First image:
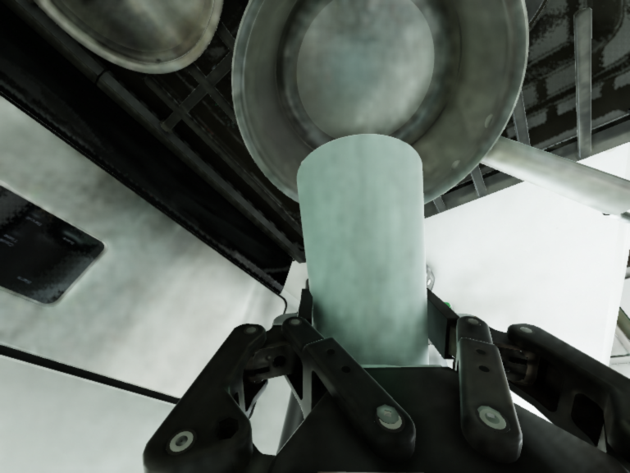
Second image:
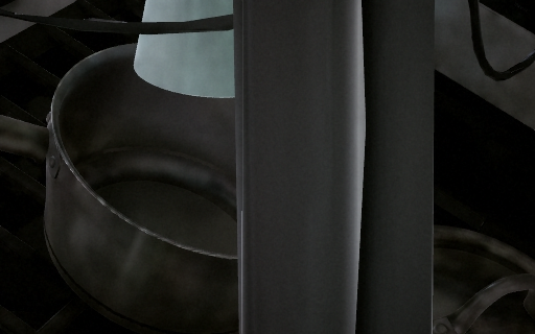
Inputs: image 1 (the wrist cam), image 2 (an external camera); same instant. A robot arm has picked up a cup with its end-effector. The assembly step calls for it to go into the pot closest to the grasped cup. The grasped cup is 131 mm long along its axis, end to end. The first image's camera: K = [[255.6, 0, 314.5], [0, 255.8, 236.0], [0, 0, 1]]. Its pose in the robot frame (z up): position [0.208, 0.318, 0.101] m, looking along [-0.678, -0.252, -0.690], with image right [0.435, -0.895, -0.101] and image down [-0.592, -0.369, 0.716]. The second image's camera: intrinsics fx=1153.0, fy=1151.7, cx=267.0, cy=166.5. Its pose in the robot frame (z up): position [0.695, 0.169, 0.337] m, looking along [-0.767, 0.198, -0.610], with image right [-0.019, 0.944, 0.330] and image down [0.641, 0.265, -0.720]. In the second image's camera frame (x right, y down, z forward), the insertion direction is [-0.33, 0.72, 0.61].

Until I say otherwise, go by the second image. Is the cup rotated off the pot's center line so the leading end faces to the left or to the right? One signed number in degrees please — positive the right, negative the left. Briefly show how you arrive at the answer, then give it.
Leading end at [207, 71]
30 mm back along its center line: [211, 24]
If it were straight, that would be at [222, 32]
The difference has a component of 13.6 px to the left
At about 1.68 px/mm, that's 13.6 / 1.68 = 8.1 mm
Its tail end leans asin(8.1 / 30) = 16° that way, so its leading end points to the right
So: 16

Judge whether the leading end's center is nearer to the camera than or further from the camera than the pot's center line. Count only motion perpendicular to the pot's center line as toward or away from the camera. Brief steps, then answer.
The second image: leading end at [207, 71], pot at [209, 141]
The first image: leading end at [357, 180], pot at [364, 120]
Let g be the gap along the axis, d the offset away from the second image's camera, and s the offset to the right in the second image
s ≈ -16.7 mm
In the second image it looks 39.3 mm out along the axis: 0.79 g + 0.61 d + 0.01 s = 39.3
In the first image it looks -9.3 mm across the axis (right is positive): -0.75 d - 0.67 s = -9.3
Solving: g = 28.9 mm, d = 27.3 mm
So: Further

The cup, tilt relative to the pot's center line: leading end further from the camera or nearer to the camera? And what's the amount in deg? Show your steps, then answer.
If it were straight, the cup would be seen about 56° from end-on
It's seen about 70° from end-on
Its tail end leans 70 - 56 = 14° further from the camera, so its leading end points nearer to the camera
So: Nearer, 14°

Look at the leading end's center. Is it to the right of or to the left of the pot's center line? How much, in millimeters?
Left, 16.7 mm

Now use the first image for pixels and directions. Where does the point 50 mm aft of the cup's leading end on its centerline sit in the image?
[361, 242]

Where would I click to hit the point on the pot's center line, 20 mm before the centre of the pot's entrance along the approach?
[366, 132]

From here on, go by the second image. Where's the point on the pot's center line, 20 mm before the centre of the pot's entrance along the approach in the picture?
[219, 116]

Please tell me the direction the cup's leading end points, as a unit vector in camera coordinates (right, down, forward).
[-0.10, 0.90, 0.42]

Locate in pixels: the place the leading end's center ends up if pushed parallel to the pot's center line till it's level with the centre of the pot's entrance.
[193, 106]

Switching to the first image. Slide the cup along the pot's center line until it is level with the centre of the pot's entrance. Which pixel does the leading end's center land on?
[356, 160]
